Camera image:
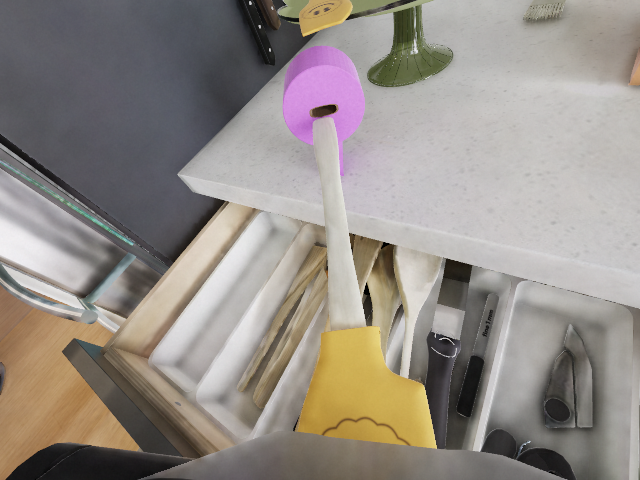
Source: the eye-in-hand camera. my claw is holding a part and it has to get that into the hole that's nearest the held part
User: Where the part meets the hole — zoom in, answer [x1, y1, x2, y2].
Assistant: [260, 70, 360, 170]
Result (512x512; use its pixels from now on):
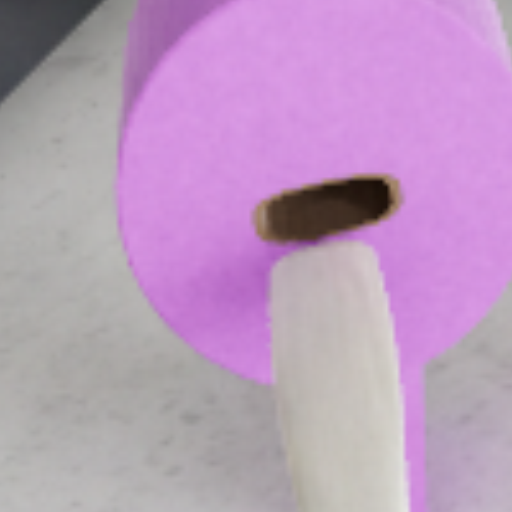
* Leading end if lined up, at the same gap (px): (330, 236)
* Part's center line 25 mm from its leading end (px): (331, 345)
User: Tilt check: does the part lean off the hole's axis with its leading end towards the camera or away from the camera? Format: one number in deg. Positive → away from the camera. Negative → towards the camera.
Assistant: -4
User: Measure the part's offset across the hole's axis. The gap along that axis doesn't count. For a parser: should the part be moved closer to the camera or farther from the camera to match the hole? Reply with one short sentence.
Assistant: It should be moved closer to the camera.
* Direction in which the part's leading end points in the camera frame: [-0.06, -0.83, 0.55]
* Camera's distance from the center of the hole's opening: 27.5 cm
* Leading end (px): (321, 253)
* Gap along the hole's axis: 0.91 cm
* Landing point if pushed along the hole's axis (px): (318, 225)
